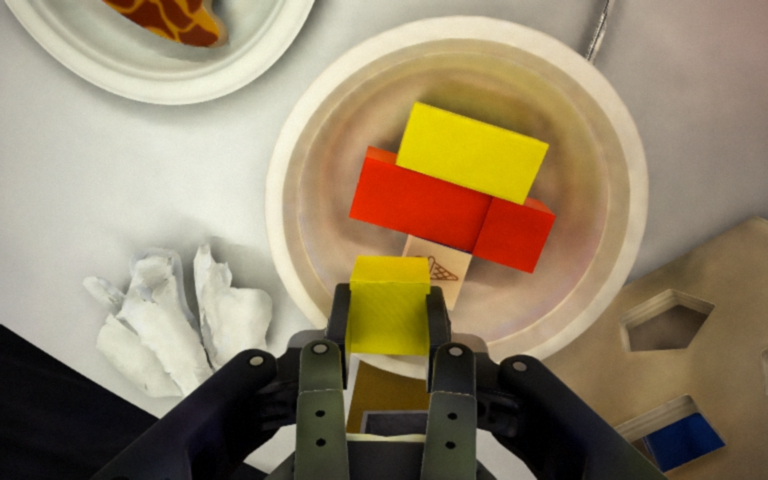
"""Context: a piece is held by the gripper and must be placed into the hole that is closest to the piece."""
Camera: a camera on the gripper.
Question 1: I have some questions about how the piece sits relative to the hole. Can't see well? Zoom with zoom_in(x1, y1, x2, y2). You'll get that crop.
zoom_in(220, 190, 510, 480)
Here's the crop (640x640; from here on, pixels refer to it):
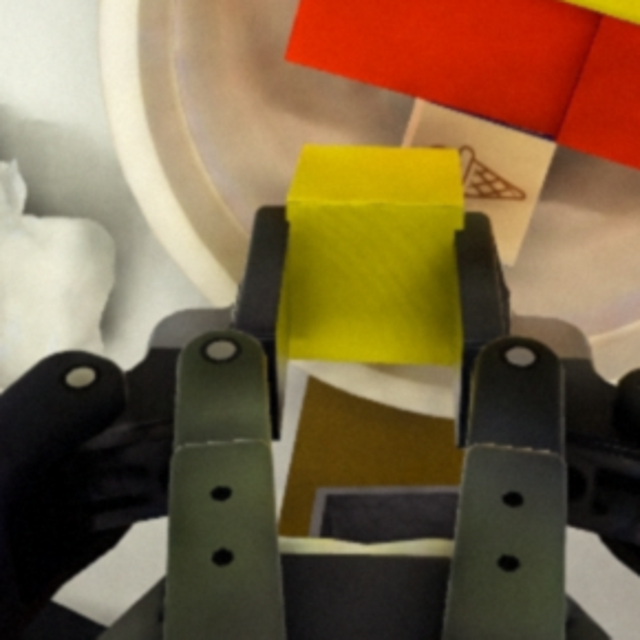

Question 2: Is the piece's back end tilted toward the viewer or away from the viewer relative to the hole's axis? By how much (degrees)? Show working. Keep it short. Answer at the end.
If it were straight, the piece would be seen about 59° from end-on
It's seen about 63° from end-on
Its back end leans 63 - 59 = 4° away from the viewer, so its leading end points toward the viewer
Final answer: Away, 4°

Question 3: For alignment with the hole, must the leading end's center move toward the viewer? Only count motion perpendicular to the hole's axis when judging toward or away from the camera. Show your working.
Leading end at [374, 323], hole at [394, 544]
Gap along the axis ≈ 55.1 mm
Pushed straight in, it lands at [393, 559]
Its miss has a component of 14.3 px toward the viewer
Scale that way ≈ 3.48 px/mm
Offset = 14.3 / 3.48 = 4.1 mm
Final answer: No

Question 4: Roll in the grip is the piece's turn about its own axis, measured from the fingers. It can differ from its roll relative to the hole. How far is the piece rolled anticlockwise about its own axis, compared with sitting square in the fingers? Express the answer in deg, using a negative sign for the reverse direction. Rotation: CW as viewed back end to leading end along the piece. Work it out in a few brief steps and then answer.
Across its leading end, its midline runs from [294, 320] to [454, 326]
Square in the fingers, that would run from [294, 321] to [454, 325]
So it's rolled about 2° clockwise
Final answer: -2

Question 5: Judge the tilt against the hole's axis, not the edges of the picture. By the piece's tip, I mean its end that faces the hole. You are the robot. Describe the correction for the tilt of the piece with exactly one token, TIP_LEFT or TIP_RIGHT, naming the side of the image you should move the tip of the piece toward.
TIP_RIGHT
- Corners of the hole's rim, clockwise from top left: [325, 494], [470, 492], [472, 603], [308, 603]
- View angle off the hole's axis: 49°
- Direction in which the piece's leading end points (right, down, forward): [-0.02, 0.96, 0.29]
